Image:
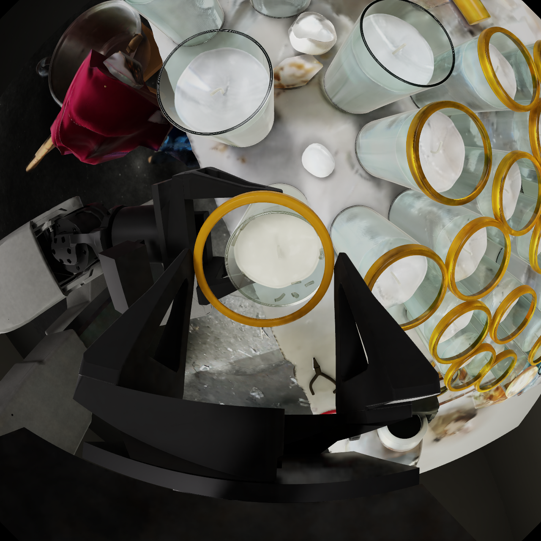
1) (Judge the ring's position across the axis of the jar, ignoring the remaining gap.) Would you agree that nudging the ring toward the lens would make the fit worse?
Yes
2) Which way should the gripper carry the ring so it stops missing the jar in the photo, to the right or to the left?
It should carry it to the right.
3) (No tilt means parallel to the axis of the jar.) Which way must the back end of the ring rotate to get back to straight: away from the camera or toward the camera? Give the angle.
Away from the camera, 7.2°
